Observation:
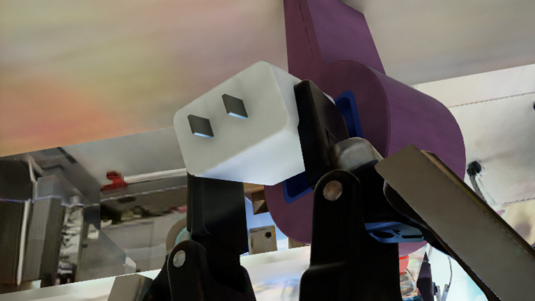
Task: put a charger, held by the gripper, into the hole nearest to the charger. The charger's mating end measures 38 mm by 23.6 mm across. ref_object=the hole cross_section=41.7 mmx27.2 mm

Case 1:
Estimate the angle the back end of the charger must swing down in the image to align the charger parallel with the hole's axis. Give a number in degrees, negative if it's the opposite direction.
0
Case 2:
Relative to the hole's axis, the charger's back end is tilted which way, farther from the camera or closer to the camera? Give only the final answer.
Closer
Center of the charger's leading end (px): (298, 142)
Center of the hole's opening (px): (317, 149)
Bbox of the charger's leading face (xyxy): [249, 92, 353, 189]
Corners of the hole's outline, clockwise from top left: (281, 145), (348, 92), (361, 154), (288, 202)
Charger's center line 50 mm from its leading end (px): (223, 118)
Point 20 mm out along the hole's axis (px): (276, 135)
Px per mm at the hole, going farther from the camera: 1.6
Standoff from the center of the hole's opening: 9.4 mm
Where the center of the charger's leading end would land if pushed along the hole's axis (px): (317, 148)
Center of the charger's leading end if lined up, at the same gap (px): (298, 143)
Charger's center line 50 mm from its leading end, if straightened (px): (179, 103)
